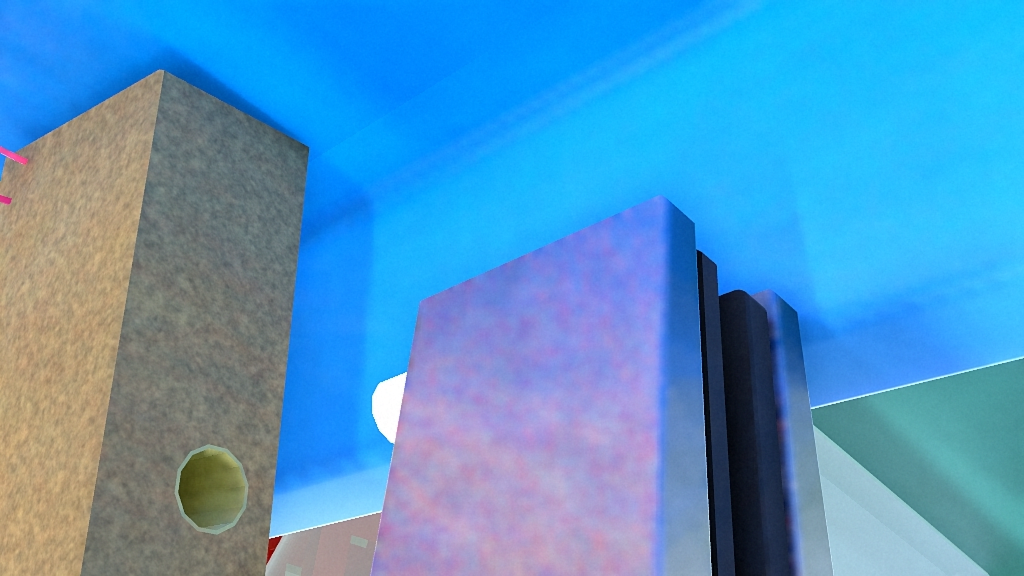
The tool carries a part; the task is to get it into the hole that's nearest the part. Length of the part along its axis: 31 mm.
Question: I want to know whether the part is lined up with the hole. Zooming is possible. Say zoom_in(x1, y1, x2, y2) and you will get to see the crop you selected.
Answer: zoom_in(60, 166, 470, 576)
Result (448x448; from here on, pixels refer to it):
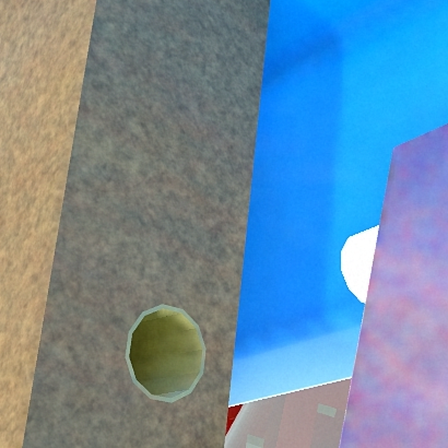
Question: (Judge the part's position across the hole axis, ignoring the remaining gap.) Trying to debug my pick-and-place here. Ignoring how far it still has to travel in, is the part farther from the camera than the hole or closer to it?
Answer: Farther
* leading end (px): (368, 269)
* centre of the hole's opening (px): (166, 353)
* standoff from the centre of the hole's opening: 23 mm
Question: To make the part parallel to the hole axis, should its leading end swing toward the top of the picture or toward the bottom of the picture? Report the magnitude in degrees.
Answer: up, 6°
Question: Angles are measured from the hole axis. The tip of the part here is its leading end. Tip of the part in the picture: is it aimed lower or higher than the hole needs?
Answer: lower
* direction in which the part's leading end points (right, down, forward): [-0.76, 0.32, 0.56]
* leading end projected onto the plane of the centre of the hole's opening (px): (192, 307)
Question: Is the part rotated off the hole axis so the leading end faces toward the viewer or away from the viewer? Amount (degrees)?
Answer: 0°
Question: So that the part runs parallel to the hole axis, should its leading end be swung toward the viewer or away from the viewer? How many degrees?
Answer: 0°
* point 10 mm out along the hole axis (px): (237, 339)
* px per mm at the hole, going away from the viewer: 9.0
